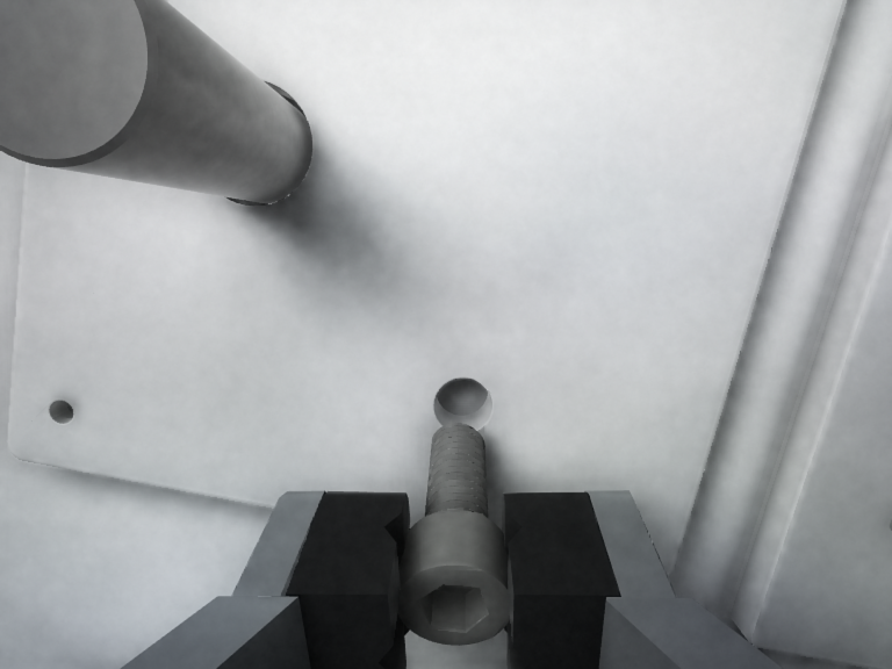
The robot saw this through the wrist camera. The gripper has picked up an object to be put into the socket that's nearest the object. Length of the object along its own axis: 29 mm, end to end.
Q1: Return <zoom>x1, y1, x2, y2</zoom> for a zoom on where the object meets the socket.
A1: <zoom>270, 359, 580, 669</zoom>
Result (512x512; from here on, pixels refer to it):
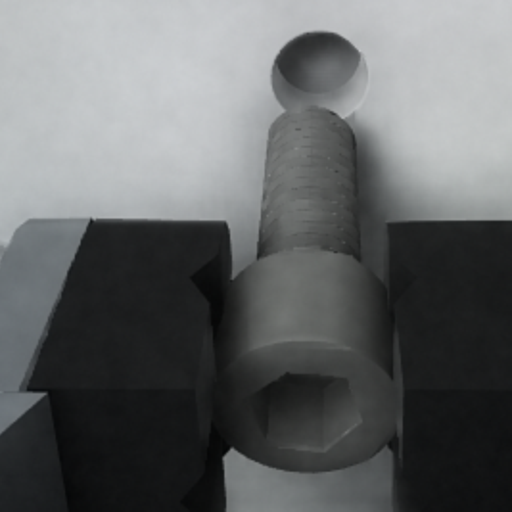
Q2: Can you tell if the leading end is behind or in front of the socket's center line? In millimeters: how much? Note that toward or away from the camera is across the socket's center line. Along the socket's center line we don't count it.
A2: Behind, 5.0 mm
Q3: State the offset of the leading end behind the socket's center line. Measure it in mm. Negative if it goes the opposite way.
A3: 5.0
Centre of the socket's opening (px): (319, 78)
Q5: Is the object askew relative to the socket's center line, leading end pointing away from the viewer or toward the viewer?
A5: Toward
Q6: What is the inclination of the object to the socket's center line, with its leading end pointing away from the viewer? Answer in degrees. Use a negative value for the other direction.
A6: -16
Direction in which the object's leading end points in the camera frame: [0.04, -0.44, 0.90]
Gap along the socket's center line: 2.5 mm
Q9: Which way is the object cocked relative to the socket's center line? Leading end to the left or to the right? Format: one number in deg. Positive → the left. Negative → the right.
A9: -3
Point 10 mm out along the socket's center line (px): (322, 115)
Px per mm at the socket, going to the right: 10.7
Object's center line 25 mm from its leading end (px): (306, 366)
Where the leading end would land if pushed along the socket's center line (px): (311, 130)
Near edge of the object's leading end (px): (309, 103)
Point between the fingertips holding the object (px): (309, 277)
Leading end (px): (311, 140)
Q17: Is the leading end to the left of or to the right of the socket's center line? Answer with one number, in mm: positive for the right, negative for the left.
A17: -1.1
